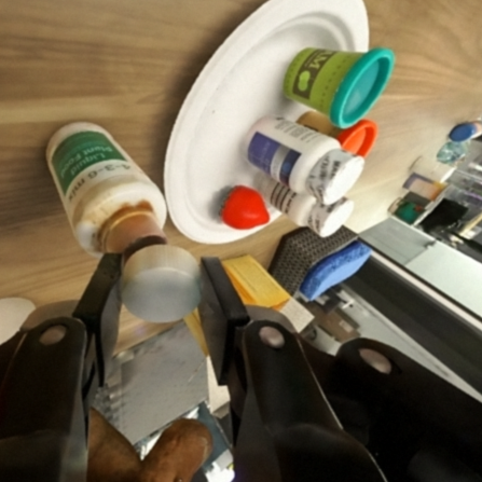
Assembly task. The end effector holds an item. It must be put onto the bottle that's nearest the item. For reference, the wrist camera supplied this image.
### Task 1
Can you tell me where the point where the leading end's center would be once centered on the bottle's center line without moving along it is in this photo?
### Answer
[157, 276]

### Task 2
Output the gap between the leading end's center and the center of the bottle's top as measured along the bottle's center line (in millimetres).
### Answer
11.5 mm

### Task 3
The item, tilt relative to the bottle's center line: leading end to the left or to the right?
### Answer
right

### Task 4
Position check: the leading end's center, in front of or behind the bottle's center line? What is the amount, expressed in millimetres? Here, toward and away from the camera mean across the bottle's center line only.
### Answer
in front, 0.7 mm

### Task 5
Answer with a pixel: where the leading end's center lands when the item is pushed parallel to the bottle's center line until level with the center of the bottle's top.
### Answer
[148, 251]

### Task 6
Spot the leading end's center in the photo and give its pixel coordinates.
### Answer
[161, 272]

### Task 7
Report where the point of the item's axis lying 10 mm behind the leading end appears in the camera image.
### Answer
[162, 294]

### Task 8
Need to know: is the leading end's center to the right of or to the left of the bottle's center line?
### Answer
right

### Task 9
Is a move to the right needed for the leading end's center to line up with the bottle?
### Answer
no

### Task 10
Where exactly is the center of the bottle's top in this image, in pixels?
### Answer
[144, 255]

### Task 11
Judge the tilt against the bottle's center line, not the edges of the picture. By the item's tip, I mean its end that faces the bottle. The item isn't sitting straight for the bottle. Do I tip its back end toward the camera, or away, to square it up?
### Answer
Away
